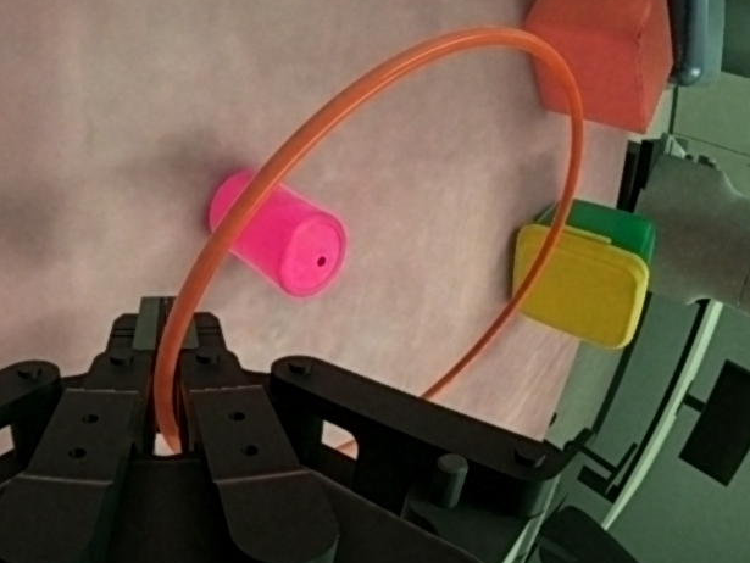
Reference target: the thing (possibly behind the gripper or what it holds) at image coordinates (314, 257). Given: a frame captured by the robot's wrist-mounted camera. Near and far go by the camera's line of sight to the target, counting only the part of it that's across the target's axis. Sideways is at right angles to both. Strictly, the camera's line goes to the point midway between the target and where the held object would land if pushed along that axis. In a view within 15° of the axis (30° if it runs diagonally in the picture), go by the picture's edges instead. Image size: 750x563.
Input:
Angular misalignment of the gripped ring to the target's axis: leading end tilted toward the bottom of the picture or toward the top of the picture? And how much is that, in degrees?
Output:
up, 14°

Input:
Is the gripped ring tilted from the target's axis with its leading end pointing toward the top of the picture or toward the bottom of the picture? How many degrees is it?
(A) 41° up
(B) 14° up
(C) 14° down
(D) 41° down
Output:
B

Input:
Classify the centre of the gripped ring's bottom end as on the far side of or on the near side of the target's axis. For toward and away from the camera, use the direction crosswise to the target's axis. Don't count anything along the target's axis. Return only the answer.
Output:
far side

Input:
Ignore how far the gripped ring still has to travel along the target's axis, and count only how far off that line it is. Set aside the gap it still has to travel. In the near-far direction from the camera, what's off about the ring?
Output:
It's too far from the camera.

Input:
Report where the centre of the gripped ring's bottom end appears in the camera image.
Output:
(409, 295)

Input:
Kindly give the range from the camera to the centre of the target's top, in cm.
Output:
17.1 cm

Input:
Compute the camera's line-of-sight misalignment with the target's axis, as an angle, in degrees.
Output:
47°

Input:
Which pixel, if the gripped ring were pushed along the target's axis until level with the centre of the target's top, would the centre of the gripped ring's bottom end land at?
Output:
(323, 249)
